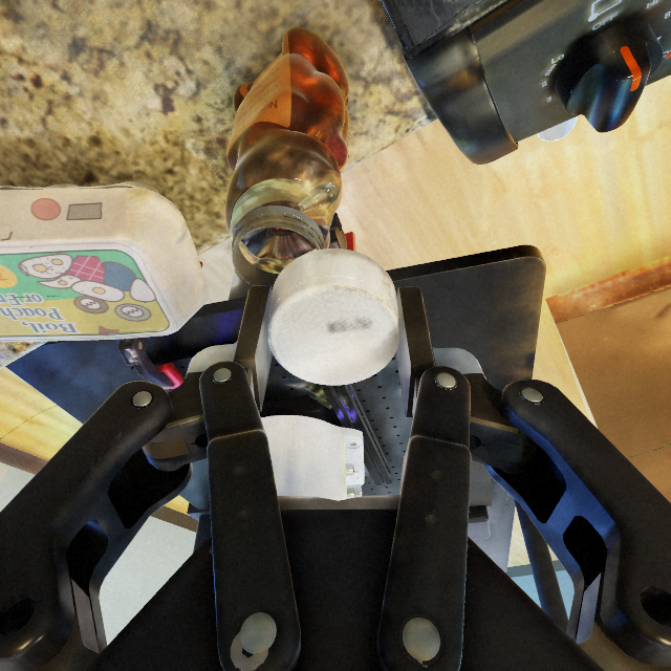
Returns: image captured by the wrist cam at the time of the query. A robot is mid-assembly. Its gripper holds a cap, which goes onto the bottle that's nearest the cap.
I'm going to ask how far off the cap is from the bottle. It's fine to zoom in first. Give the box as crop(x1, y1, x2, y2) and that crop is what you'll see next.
crop(160, 120, 460, 420)
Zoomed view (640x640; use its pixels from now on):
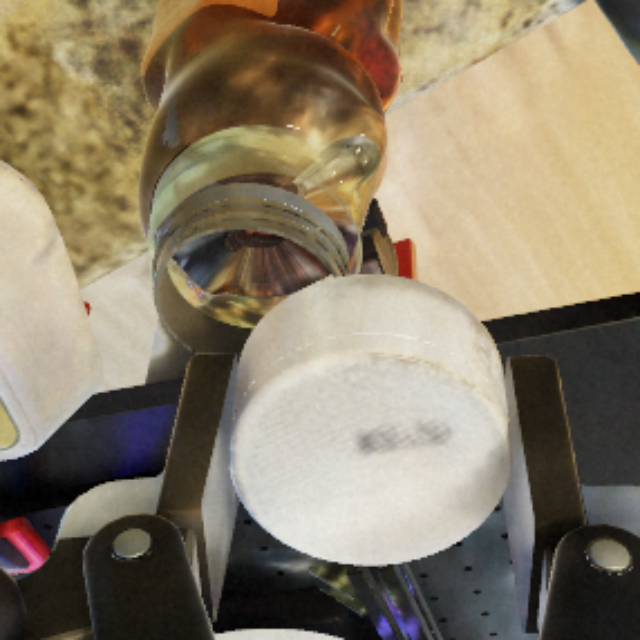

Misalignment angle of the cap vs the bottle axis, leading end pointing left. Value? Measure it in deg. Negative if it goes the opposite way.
-1

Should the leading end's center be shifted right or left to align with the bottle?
Left

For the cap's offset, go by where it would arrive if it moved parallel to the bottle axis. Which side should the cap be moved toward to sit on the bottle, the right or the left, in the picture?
left

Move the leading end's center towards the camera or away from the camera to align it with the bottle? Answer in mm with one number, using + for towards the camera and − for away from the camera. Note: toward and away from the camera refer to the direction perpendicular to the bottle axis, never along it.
-5.9

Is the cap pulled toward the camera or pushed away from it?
pulled

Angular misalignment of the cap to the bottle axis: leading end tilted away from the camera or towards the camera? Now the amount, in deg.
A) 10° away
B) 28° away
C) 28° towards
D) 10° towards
A

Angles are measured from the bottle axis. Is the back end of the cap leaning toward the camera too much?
Yes

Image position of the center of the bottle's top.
[249, 303]

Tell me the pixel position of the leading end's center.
[370, 389]

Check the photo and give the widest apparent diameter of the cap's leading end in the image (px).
266

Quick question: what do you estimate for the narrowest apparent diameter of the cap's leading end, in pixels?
215

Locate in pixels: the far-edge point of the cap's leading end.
[359, 488]

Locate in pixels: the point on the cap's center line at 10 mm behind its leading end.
[370, 430]

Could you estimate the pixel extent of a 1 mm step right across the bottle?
5.8

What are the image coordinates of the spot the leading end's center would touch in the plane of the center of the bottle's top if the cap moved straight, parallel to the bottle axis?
[369, 284]

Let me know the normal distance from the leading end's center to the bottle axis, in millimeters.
21.0
